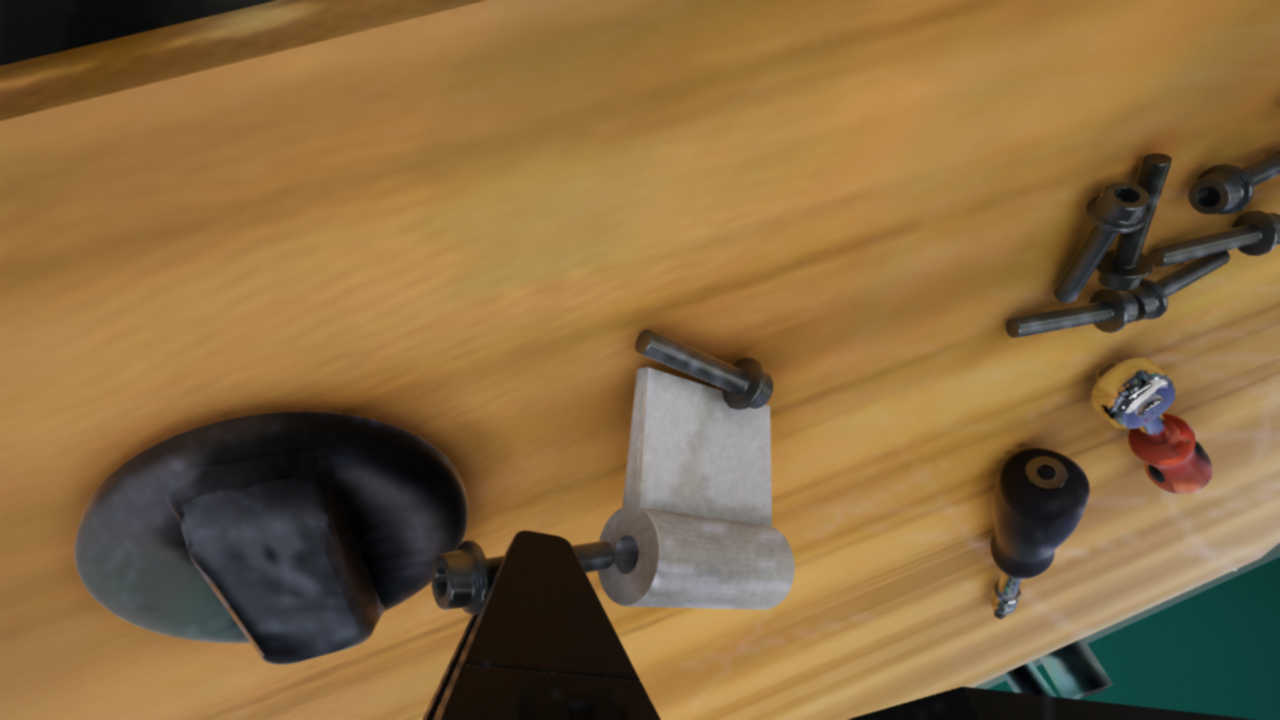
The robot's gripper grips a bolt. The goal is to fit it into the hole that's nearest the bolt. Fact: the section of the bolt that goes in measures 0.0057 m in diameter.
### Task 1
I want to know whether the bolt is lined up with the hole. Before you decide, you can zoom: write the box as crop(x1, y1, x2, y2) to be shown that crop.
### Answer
crop(570, 510, 670, 610)
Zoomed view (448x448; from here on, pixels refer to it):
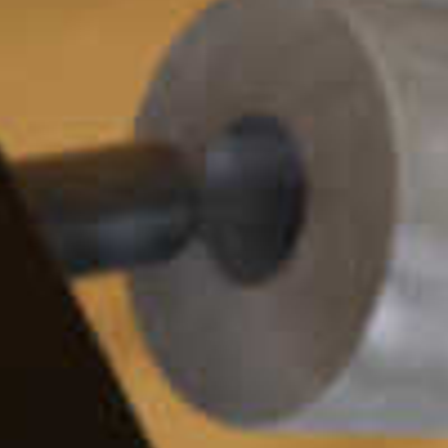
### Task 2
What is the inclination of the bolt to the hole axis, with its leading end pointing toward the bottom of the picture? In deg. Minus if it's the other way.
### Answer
-11
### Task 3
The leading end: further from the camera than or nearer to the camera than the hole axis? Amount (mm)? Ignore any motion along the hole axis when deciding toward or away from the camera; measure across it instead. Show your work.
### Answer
Leading end at [166, 198], hole at [252, 199]
Gap along the axis ≈ 2.1 mm
Pushed straight in, it lands at [200, 201]
Its miss has a component of 51.7 px further from the camera
Scale that way ≈ 13.42 px/mm
Offset = 51.7 / 13.42 = 3.9 mm
So: Further, 3.9 mm
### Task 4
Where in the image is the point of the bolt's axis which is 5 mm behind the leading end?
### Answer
[78, 213]
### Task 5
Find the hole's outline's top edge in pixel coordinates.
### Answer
[259, 111]
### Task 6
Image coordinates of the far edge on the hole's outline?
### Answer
[198, 194]
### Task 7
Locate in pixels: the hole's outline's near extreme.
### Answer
[307, 203]
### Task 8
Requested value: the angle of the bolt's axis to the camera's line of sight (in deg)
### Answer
55°
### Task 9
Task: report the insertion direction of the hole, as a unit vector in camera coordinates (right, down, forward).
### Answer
[0.75, 0.24, 0.61]
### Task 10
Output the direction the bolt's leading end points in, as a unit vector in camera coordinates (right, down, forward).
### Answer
[0.78, 0.04, 0.62]
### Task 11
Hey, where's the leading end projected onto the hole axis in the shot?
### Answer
[218, 196]
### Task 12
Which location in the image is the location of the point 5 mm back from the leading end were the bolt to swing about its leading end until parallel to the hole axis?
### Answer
[81, 191]
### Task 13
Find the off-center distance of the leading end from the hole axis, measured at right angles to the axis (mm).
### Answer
3.9 mm
